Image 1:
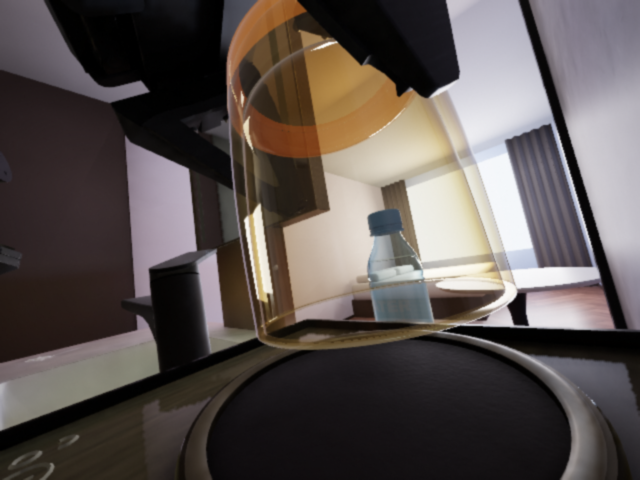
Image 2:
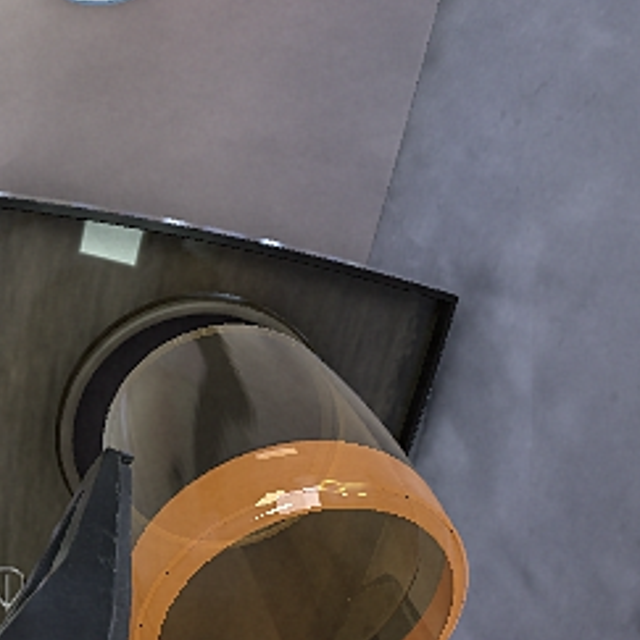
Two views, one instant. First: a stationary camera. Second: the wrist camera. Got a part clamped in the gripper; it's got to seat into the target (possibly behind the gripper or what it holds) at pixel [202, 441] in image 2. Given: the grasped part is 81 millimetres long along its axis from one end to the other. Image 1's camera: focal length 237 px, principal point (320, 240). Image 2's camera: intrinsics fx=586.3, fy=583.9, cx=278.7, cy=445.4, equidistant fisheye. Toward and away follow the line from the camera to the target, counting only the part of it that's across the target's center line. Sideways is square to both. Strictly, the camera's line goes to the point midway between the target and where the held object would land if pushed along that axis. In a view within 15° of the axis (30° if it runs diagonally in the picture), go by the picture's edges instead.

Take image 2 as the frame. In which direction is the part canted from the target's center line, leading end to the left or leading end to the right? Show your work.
Leading end at (228, 444)
50 mm back along its center line: (271, 543)
If it were straight, that would be at (282, 537)
The difference has a component of 12.3 px to the left
At about 4.61 px/mm, that's 12.3 / 4.61 = 2.7 mm
Its back end leans asin(2.7 / 50) = 3° that way, so its leading end points to the right
=> Right
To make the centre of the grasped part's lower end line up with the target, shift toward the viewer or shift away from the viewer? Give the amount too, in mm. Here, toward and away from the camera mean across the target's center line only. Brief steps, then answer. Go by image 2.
Image 2: leading end at (228, 444), target at (202, 441)
Image 1: leading end at (373, 305), target at (364, 376)
Let g be the gap along the axis, d the offset away from image 2's camera, and s the offset to the right in image 2
s ≈ 6.6 mm
In image 2 it looks 4.1 mm out along the axis: 0.45 g + 0.89 d - 0.04 s = 4.1
In image 1 it looks 18.9 mm out along the axis: 0.91 g - 0.41 d + 0.01 s = 18.9
Solving: g = 18.7 mm, d = -4.5 mm
=> 4.5 mm away
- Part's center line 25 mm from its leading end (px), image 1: (355, 228)
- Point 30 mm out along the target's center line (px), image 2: (223, 484)
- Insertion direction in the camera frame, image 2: [-0.31, -0.41, 0.86]
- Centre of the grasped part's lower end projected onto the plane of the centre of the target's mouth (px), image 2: (214, 420)
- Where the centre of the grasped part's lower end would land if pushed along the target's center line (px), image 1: (384, 367)
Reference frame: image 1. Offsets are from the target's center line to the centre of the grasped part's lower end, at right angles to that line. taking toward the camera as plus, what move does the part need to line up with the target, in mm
+4.8 mm
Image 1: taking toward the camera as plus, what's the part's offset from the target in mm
-4.8 mm
